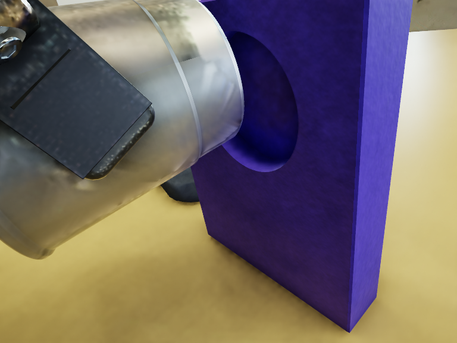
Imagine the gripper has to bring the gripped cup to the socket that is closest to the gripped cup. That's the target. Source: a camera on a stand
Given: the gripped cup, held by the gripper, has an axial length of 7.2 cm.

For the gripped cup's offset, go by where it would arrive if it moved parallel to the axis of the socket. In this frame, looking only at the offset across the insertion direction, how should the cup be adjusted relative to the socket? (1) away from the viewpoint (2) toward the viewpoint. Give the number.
2
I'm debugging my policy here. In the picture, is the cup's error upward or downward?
Upward
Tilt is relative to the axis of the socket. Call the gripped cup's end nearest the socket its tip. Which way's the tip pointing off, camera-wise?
Toward the camera.
